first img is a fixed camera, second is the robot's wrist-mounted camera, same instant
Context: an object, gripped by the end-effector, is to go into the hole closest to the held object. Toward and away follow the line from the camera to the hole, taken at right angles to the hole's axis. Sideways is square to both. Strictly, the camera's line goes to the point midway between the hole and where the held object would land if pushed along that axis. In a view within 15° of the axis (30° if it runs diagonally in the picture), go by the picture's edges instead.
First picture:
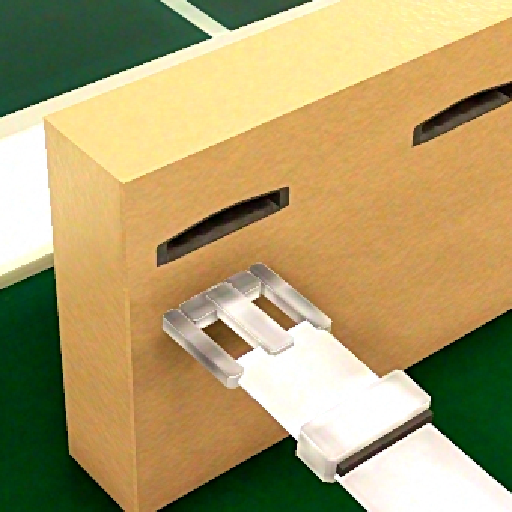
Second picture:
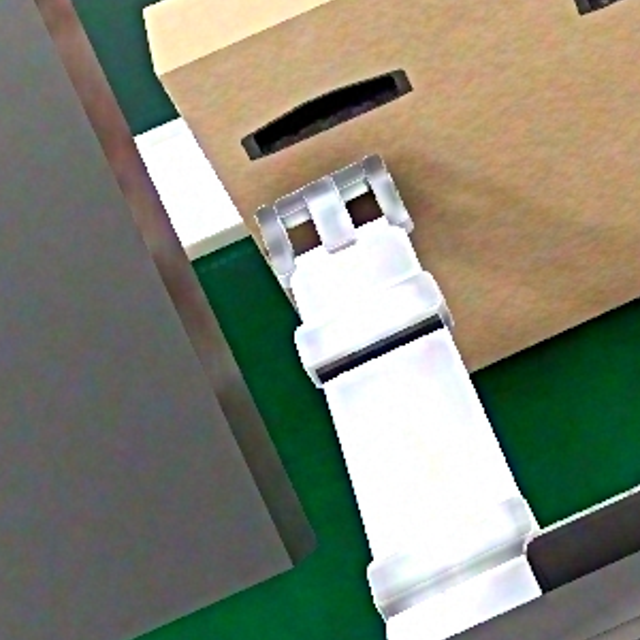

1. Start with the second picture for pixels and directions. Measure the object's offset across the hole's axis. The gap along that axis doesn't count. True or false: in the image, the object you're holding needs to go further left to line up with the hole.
False

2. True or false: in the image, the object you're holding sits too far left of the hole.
True

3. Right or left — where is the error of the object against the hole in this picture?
Left

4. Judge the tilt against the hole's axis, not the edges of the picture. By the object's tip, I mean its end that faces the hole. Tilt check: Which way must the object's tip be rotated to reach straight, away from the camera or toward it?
The tip must be rotated 4° away from the camera.

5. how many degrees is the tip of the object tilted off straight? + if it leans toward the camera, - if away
+4°

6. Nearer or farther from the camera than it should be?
farther

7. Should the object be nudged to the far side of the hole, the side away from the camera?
No
